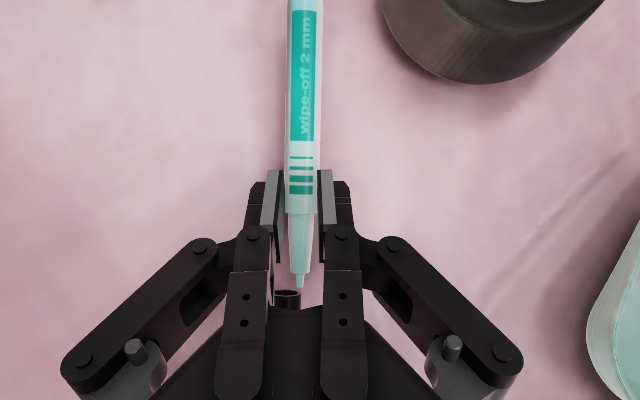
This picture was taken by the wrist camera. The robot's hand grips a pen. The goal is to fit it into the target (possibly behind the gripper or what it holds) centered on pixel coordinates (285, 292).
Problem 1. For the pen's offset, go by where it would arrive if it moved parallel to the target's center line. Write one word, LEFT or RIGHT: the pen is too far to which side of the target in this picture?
RIGHT
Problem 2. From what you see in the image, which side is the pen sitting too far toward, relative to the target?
The right
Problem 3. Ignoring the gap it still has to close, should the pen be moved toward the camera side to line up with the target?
No
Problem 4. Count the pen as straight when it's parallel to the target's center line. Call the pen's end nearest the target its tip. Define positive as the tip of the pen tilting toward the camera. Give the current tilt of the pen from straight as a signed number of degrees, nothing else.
-6
